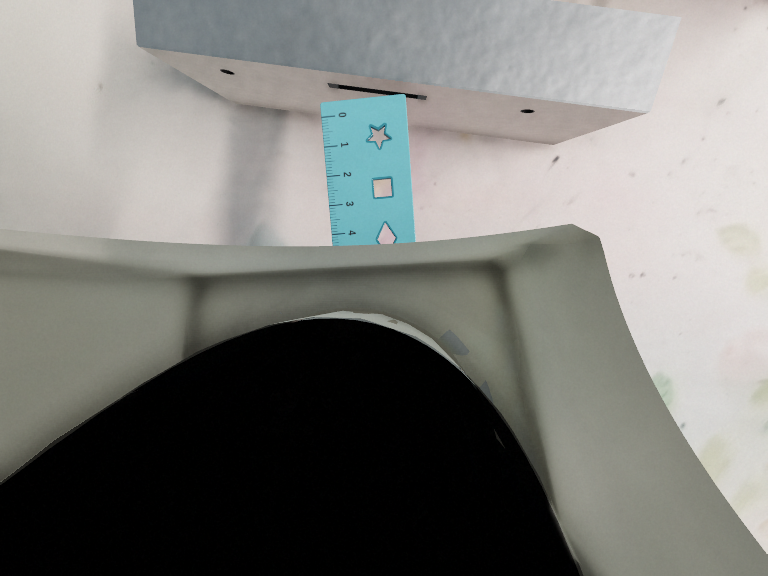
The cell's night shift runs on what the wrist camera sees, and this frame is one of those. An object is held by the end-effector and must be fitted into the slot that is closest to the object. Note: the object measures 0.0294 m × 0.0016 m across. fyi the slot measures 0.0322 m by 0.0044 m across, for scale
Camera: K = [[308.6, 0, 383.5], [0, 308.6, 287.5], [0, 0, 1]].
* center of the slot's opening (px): [377, 91]
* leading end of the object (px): [362, 99]
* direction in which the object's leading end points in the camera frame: [-0.08, -1.00, -0.06]
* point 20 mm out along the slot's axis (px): [371, 146]
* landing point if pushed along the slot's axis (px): [365, 71]
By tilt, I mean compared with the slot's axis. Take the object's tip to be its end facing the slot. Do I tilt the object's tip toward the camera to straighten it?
Yes.
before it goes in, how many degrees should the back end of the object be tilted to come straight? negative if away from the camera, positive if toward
-14°
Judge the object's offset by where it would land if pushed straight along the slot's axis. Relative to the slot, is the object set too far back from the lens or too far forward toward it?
Too far forward toward the lens, 19.2 mm.
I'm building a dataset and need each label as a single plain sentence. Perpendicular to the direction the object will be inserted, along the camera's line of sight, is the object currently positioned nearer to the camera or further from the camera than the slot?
It is positioned nearer to the camera.
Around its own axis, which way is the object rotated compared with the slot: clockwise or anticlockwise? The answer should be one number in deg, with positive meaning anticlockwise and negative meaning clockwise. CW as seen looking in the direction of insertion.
0
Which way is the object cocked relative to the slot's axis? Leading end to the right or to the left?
left
